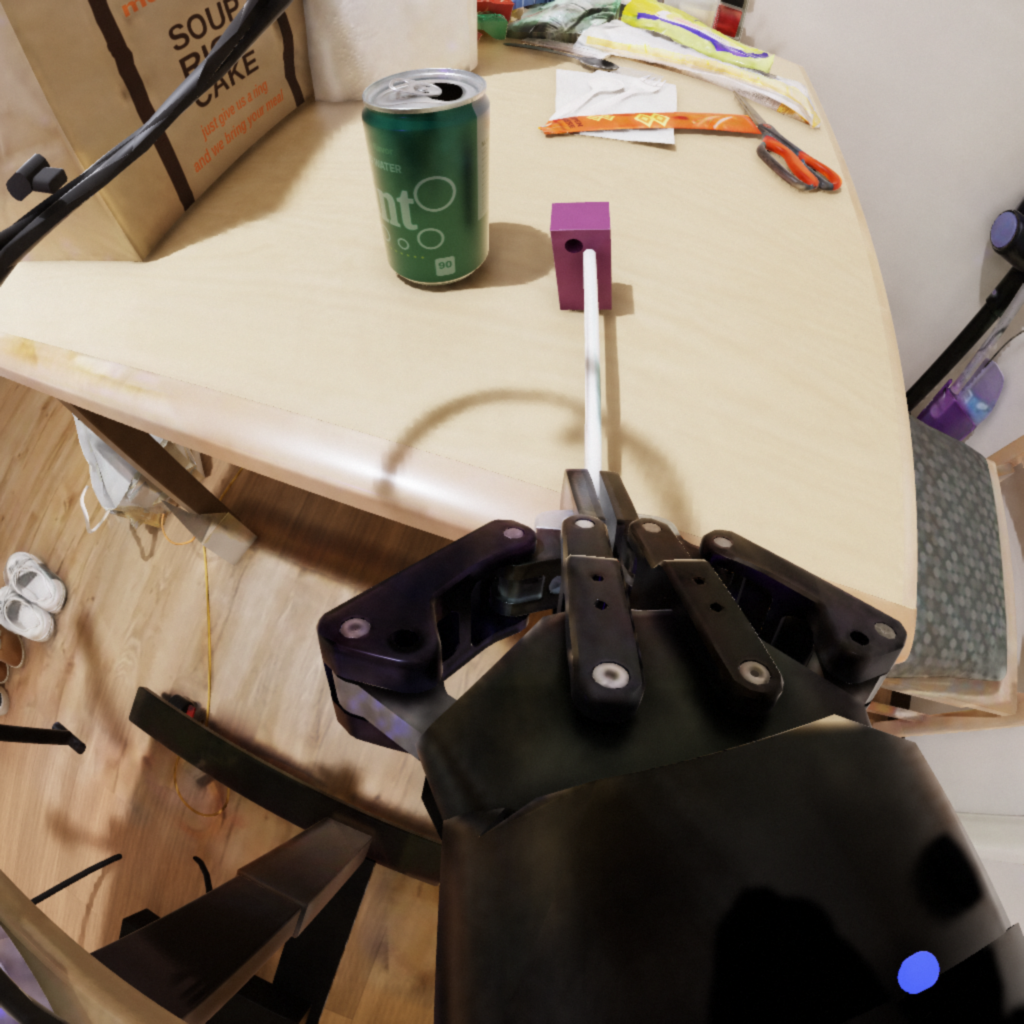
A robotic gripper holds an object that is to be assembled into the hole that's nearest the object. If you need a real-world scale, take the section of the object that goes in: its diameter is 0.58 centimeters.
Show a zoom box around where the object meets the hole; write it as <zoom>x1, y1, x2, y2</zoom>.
<zoom>540, 210, 640, 310</zoom>
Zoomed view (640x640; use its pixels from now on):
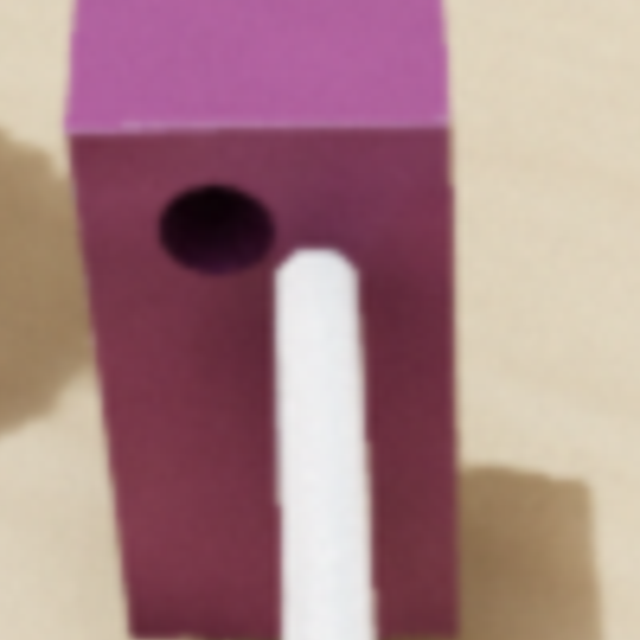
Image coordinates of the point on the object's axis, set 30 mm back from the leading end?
x=327, y=562
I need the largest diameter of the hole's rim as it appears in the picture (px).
118 px
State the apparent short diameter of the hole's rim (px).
88 px
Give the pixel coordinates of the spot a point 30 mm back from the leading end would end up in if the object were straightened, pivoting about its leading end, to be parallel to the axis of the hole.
x=317, y=563
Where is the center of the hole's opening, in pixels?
x=216, y=230
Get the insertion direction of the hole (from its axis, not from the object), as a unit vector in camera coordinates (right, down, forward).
[0.09, -0.92, 0.38]
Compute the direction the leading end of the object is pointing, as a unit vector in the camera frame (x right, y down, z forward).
[0.07, -0.92, 0.38]
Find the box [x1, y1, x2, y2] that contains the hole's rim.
[157, 186, 275, 274]
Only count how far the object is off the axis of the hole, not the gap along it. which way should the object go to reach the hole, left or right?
left
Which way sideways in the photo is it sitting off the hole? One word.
right
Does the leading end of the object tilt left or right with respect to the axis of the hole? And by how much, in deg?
Left, 1°
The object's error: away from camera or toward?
Away from the camera.
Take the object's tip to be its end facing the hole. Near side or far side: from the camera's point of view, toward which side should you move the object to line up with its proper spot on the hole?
Near side
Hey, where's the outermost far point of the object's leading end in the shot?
x=315, y=312
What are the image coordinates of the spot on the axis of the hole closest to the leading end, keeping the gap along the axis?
x=216, y=244
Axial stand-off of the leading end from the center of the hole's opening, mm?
1.6 mm
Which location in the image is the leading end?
x=316, y=281
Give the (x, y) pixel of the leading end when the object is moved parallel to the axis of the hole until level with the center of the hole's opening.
x=316, y=267
